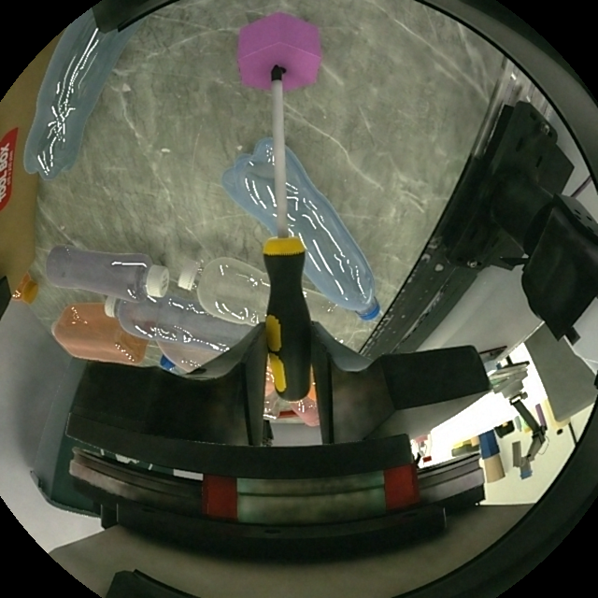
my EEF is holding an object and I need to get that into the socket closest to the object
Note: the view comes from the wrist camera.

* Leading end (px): (276, 65)
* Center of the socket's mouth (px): (279, 70)
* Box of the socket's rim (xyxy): [272, 67, 285, 74]
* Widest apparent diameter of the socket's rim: 13 px
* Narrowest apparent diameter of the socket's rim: 7 px
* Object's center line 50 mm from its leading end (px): (278, 145)
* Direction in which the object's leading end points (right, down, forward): [-0.04, -0.93, -0.37]
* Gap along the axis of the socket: 0.6 mm

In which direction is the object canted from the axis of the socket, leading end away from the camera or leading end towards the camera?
Towards

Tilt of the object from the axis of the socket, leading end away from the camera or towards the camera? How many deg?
Towards, 8 degrees

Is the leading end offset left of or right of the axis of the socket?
Left

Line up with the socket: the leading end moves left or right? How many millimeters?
Right, 1.6 mm

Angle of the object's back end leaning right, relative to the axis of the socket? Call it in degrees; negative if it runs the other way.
0

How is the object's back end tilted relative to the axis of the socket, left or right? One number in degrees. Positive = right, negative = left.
0

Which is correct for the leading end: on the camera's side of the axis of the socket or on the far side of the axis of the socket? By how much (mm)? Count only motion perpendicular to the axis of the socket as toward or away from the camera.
Camera's side, 6.2 mm

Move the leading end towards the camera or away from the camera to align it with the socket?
Away
